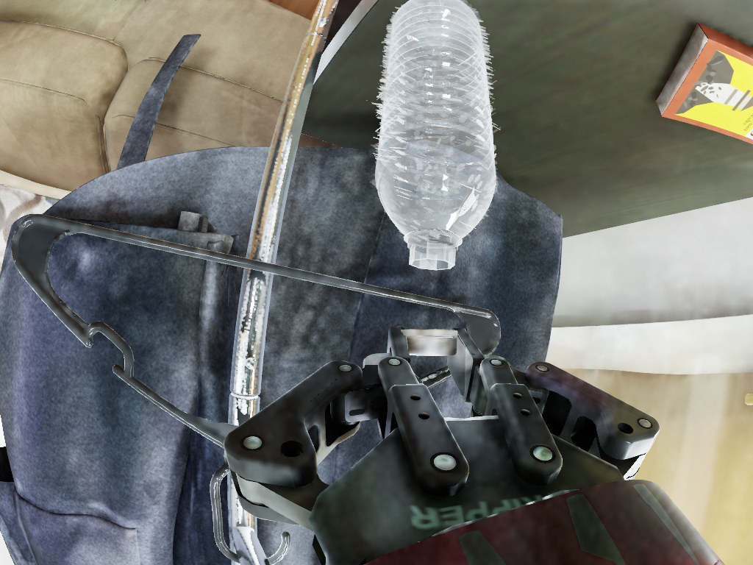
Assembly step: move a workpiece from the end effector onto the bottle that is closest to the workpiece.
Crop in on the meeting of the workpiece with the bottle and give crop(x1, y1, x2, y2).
crop(360, 230, 510, 380)
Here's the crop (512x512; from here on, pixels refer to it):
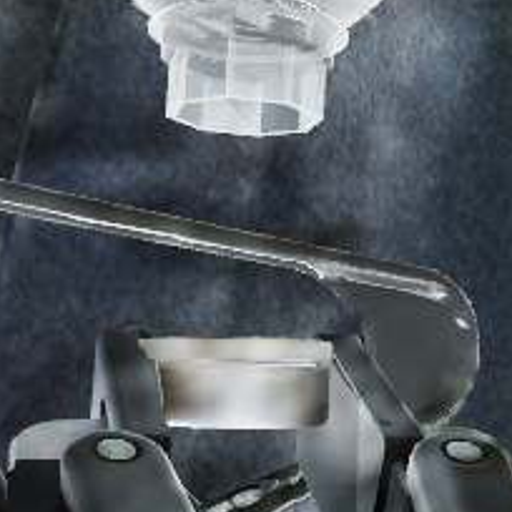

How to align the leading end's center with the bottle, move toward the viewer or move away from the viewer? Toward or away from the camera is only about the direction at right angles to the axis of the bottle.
toward

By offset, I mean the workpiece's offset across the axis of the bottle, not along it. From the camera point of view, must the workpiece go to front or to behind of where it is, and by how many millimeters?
To front, 4.4 mm

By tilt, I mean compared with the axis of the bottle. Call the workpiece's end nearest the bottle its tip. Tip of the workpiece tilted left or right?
Left

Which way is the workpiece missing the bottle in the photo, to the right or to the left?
It's missing it to the right.

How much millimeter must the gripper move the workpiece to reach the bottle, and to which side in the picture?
0.7 mm to the left

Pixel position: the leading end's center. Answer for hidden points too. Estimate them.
(233, 342)

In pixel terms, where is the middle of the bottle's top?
(243, 117)

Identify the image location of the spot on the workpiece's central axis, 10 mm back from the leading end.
(231, 412)

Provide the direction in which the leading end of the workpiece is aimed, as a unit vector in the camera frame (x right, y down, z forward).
[0.03, -0.98, 0.19]

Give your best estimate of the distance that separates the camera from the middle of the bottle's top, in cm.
16.6 cm

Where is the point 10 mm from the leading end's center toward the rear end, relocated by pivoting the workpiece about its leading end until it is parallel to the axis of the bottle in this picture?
(227, 411)
